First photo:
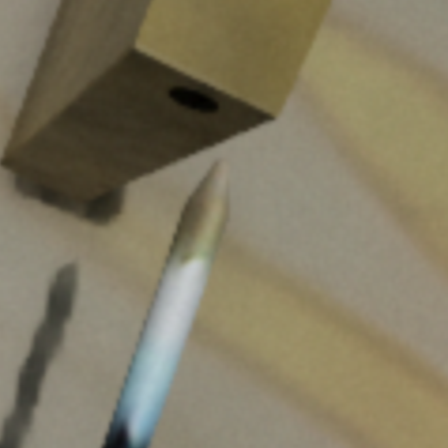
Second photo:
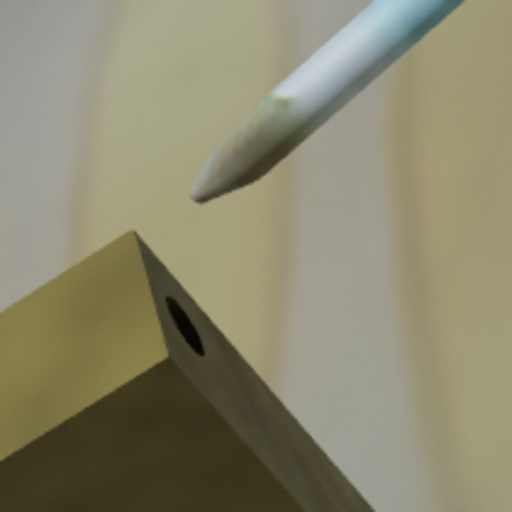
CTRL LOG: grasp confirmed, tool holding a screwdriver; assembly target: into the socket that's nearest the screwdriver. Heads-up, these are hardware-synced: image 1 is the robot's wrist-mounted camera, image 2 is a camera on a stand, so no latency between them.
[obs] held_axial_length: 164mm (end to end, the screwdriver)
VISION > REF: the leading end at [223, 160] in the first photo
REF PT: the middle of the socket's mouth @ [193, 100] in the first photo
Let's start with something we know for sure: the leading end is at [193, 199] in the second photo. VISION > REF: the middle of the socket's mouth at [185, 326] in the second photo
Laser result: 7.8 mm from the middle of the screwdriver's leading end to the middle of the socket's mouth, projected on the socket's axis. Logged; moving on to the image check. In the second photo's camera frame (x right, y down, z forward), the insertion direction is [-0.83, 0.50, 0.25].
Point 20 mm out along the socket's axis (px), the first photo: [128, 253]
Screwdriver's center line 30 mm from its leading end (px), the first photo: [147, 399]
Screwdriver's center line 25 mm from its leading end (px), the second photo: [388, 22]
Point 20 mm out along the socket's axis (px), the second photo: [360, 217]
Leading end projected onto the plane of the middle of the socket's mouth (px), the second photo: [126, 241]
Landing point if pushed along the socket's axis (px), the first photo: [252, 95]
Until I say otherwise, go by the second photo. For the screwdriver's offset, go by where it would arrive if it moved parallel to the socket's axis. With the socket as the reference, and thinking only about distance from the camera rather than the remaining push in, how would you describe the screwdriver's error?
Closer to the camera than the target
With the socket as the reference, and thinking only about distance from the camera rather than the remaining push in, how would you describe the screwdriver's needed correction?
Further from the camera
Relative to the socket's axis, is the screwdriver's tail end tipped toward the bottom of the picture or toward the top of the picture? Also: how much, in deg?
Up, 10°
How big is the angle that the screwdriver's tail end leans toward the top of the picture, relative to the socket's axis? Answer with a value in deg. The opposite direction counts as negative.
10
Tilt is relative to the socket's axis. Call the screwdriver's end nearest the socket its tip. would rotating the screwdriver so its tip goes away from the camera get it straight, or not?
no
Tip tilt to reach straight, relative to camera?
3° toward the camera.
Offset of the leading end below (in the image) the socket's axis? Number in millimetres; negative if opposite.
-9.8
